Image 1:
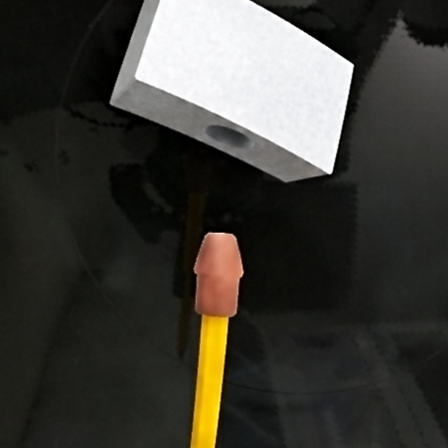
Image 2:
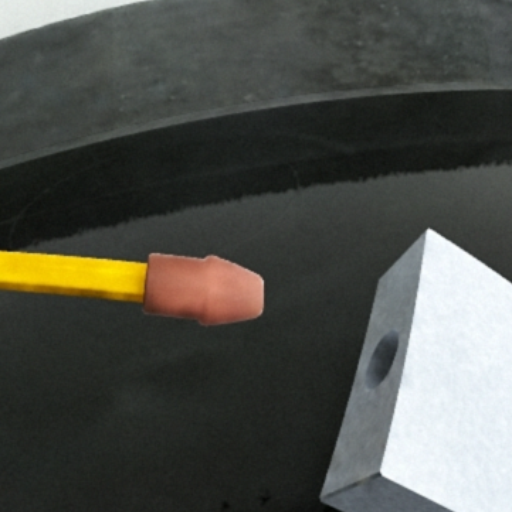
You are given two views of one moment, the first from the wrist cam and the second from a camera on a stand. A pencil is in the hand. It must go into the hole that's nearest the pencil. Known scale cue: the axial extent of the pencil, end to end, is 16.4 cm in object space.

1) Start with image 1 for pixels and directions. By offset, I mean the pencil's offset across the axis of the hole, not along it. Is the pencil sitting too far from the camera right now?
No
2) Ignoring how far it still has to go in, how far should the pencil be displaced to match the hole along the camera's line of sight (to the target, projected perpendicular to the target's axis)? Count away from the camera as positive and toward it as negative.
+2.3 mm
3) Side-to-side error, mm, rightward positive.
5.0 mm
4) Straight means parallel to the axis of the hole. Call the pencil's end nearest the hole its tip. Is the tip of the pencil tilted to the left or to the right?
The tip is tilted to the left.
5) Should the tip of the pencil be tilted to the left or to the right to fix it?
The tip should be tilted to the right.
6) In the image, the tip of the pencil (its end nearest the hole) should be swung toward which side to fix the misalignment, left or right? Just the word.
right
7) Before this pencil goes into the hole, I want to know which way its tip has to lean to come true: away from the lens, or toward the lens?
Away from the lens
